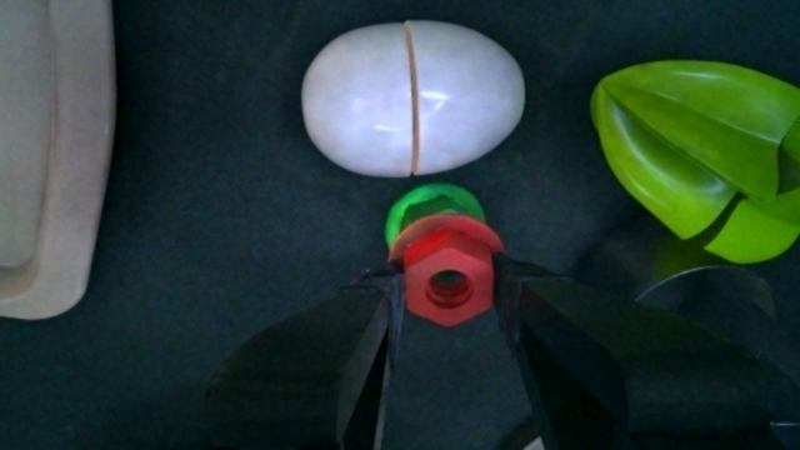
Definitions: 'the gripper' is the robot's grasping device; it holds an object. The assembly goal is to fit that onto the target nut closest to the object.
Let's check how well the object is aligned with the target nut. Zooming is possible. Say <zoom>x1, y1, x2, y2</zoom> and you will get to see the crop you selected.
<zoom>330, 150, 530, 350</zoom>
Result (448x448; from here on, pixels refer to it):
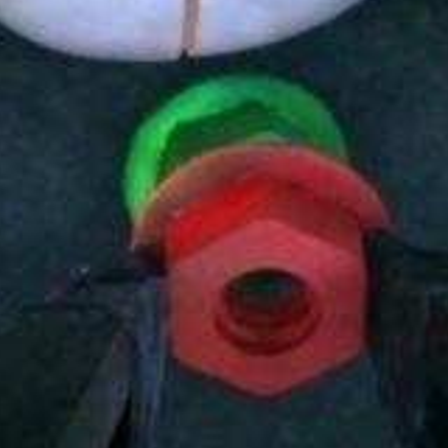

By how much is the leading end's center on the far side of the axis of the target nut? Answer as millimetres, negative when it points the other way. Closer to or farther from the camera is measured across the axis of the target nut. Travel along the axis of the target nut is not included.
-1.8

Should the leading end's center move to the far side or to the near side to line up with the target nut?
Far side

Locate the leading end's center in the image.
[261, 252]

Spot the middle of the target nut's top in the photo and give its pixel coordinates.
[248, 218]

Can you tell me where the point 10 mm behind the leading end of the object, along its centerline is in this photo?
[265, 298]

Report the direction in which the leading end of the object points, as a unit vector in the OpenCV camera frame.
[0.02, -0.50, 0.87]

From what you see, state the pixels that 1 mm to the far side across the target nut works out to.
6.0

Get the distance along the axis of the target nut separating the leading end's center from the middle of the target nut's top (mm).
12.0 mm

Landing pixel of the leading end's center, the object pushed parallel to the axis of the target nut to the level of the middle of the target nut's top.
[246, 207]
